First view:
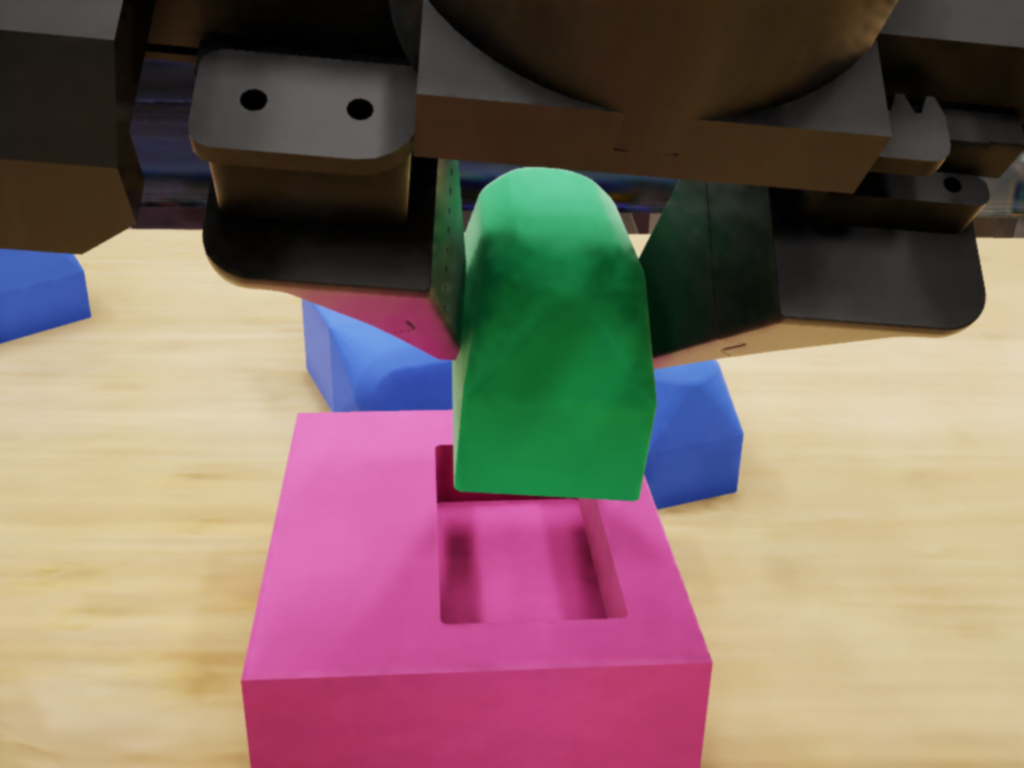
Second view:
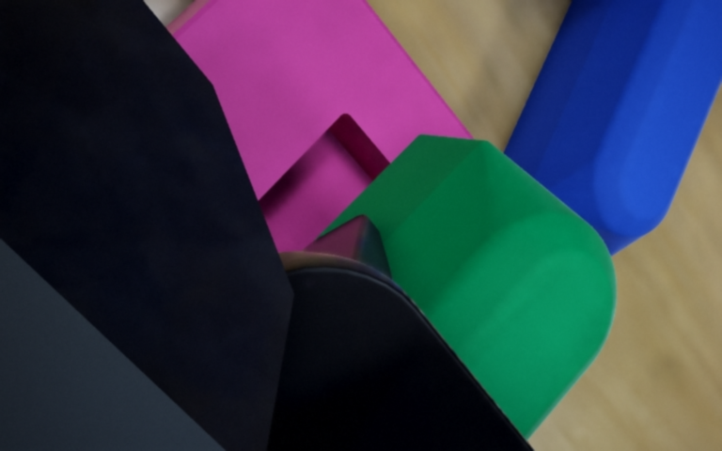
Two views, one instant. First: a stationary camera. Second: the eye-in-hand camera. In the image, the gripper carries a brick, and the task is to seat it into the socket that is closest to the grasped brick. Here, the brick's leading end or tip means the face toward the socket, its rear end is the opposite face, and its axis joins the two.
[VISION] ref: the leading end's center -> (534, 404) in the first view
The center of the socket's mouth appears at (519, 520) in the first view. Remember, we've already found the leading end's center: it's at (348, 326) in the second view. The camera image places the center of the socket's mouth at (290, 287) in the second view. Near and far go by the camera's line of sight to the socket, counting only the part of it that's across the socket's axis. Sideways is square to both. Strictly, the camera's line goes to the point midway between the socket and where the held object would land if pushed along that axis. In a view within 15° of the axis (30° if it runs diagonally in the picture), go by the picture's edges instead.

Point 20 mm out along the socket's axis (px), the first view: (521, 435)
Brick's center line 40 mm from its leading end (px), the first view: (559, 207)
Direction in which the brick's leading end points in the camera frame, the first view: [-0.10, 0.88, 0.46]
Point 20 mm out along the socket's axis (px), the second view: (331, 300)
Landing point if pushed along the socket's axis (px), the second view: (287, 303)
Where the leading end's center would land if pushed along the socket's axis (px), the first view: (530, 527)

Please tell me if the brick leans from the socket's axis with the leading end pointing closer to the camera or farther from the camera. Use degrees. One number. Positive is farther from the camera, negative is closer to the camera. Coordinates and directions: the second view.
-3

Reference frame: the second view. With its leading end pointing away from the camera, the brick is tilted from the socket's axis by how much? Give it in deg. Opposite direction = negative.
-3

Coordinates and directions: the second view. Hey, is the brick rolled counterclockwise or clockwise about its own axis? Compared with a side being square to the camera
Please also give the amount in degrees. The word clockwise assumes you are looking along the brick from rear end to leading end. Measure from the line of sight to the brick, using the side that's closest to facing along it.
Clockwise, 17°

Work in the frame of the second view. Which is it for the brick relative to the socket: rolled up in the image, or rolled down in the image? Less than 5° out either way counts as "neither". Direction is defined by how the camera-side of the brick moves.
neither

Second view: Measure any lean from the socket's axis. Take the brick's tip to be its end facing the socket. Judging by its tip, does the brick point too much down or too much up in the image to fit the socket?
up

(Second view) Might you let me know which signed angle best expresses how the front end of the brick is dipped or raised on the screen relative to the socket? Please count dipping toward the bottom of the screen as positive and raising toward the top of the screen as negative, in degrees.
-4°
